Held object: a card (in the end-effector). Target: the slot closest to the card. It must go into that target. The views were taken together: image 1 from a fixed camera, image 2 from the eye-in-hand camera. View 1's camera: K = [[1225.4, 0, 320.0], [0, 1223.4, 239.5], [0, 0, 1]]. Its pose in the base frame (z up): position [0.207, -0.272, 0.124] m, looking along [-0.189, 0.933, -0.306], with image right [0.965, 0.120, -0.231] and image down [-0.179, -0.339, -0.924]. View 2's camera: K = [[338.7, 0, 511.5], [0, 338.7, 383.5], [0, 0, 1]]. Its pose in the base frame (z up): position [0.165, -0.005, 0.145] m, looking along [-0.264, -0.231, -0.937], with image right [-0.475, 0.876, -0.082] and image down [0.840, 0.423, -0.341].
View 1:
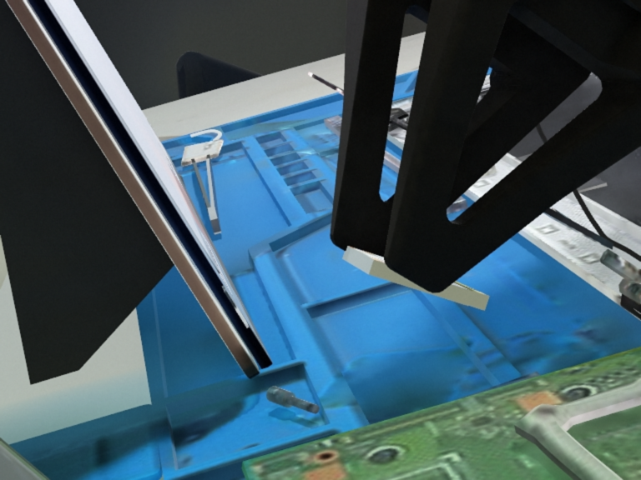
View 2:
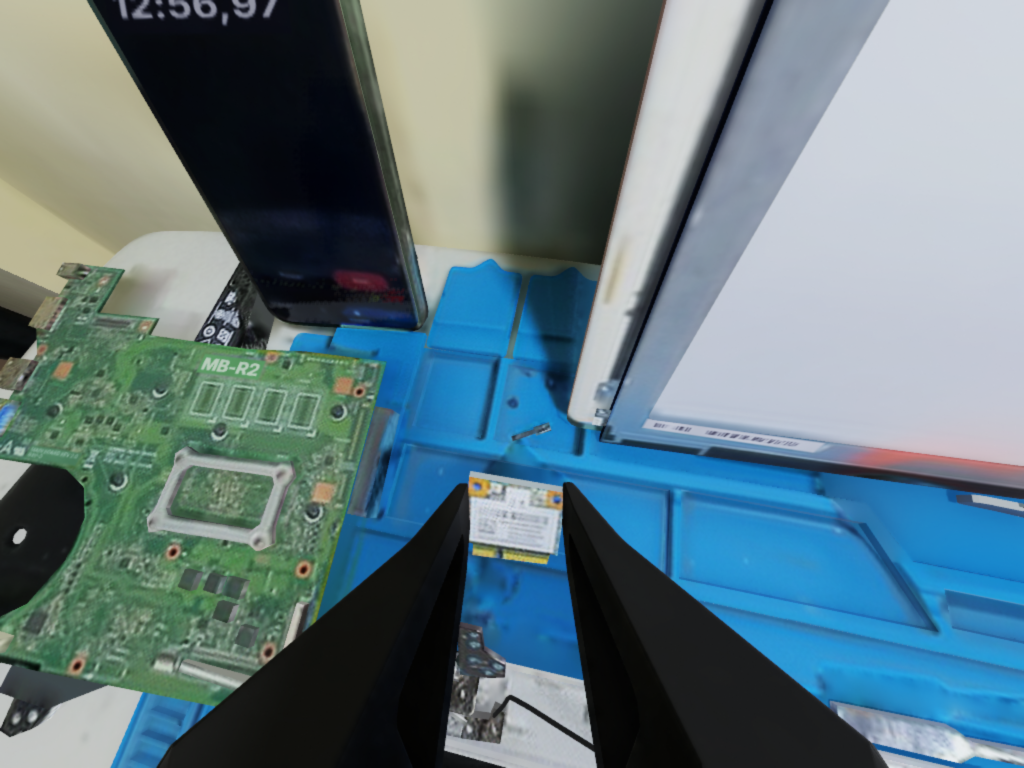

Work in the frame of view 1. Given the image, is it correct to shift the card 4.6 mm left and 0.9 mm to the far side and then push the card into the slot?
No. Tilt the card's back end 32° left and 17° to the near side, pivoting on its leading end. Then make that move, and slide it straight in.
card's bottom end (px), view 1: (410, 283)
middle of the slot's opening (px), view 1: (408, 365)
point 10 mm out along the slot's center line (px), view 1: (399, 326)
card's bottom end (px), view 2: (513, 515)
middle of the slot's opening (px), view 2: (523, 503)
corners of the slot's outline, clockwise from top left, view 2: (404, 442), (670, 489), (668, 577), (383, 517)
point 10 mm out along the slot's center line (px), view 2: (522, 503)
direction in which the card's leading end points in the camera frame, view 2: [0.01, -0.27, 0.96]
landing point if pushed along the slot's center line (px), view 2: (517, 514)
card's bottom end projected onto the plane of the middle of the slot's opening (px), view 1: (428, 362)
